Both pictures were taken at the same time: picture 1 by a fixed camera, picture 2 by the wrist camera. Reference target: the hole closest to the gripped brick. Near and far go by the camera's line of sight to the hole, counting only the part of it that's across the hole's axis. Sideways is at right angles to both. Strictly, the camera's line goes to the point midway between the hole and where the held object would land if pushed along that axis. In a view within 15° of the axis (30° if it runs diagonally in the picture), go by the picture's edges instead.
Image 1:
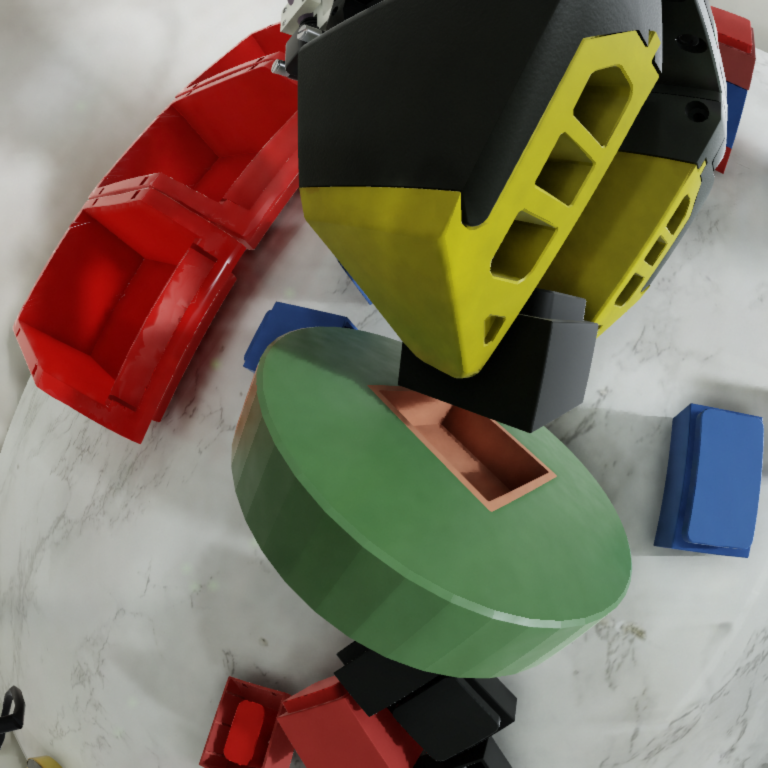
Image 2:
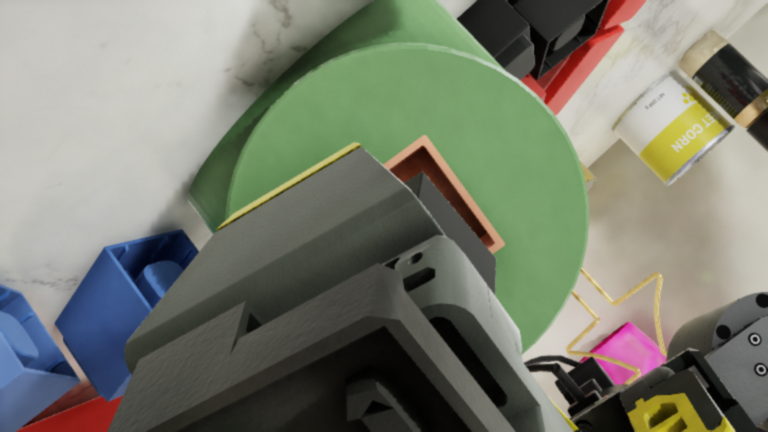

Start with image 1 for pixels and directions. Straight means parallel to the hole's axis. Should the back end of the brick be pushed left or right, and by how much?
Right, 22°
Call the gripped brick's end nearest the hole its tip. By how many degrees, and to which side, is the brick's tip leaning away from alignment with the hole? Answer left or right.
22 degrees, right
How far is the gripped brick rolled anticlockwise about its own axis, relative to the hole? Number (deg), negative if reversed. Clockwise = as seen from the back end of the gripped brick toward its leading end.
1
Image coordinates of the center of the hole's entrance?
[471, 435]
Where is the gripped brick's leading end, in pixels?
[496, 394]
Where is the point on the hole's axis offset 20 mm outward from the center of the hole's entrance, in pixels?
[519, 362]
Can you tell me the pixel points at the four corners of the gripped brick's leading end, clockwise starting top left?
[396, 384], [475, 370], [583, 403], [530, 434]
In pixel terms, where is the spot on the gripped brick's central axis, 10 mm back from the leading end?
[504, 350]
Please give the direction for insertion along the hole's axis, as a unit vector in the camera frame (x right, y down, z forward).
[-0.44, 0.82, 0.37]
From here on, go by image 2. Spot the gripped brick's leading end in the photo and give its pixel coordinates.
[410, 244]
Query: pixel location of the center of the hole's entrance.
[409, 231]
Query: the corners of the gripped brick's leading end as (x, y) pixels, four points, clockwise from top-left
[325, 229], [422, 170], [496, 259], [400, 308]
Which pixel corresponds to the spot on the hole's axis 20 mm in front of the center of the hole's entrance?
[415, 253]
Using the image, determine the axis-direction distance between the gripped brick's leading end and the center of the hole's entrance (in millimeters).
11 mm
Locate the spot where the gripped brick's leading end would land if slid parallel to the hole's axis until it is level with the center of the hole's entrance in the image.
[407, 232]
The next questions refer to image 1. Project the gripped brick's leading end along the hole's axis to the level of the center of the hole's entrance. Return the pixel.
[470, 433]
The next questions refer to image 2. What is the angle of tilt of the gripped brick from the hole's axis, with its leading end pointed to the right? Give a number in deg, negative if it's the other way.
15
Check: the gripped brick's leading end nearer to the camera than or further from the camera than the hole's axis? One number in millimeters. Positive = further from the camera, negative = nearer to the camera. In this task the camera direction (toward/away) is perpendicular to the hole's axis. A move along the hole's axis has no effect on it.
0
